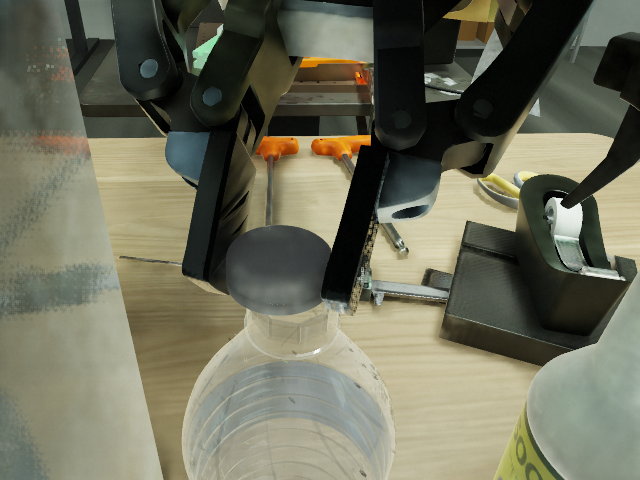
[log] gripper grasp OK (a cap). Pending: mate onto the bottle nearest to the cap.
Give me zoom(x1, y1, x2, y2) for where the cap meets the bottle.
zoom(230, 170, 400, 340)
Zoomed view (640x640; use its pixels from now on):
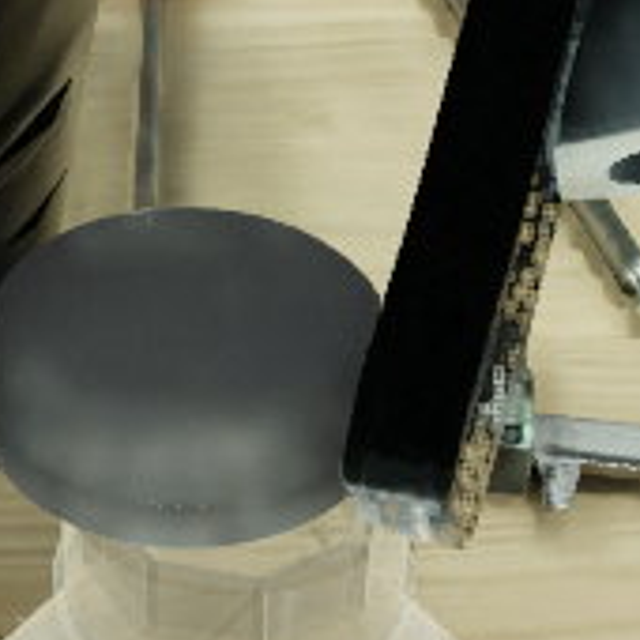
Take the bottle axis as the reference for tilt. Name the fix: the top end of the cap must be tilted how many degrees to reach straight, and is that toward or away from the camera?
1.7 degrees toward the camera
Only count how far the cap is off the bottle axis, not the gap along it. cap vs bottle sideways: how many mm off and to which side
3 mm, left
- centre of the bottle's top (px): [237, 483]
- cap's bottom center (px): [187, 420]
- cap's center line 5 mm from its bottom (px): [188, 360]
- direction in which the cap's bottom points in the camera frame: [-0.06, 0.84, 0.55]
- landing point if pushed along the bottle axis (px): [187, 482]
